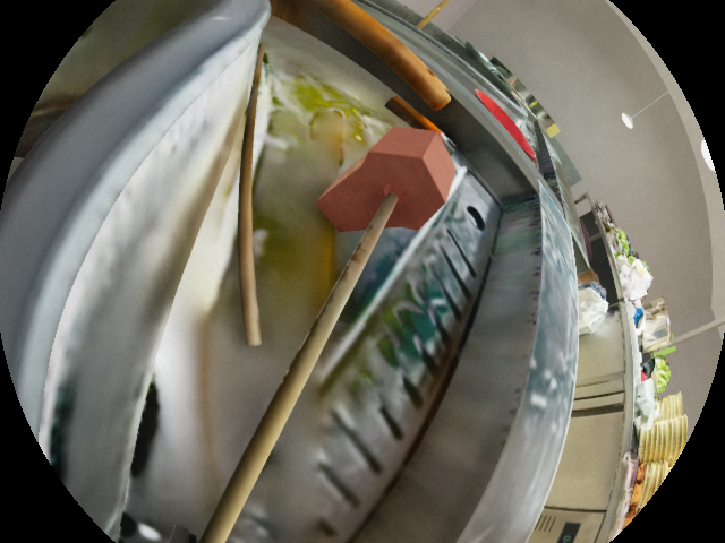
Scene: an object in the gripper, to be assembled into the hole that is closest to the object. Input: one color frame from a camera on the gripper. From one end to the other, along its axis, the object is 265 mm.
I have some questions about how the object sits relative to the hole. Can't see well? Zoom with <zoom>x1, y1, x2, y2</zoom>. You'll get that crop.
<zoom>310, 150, 430, 270</zoom>
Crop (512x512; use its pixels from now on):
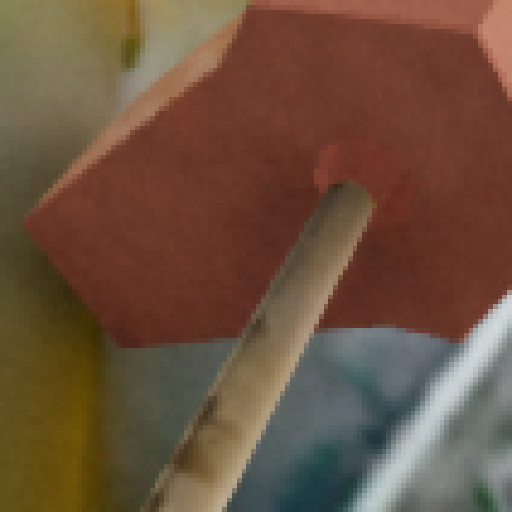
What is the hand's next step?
It's lined up and straight, so push it straight in.
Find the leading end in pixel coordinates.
[352, 196]
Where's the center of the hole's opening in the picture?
[364, 184]
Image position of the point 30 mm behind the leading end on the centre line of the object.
[227, 426]
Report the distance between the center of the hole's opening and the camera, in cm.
10.0 cm
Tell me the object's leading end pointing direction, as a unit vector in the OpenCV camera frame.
[0.38, -0.75, 0.54]
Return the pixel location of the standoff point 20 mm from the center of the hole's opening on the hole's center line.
[285, 319]
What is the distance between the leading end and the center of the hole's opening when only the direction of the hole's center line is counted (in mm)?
1 mm
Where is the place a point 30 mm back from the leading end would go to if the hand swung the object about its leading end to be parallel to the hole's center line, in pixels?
[220, 419]
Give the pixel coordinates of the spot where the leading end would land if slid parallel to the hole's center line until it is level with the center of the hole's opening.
[354, 193]
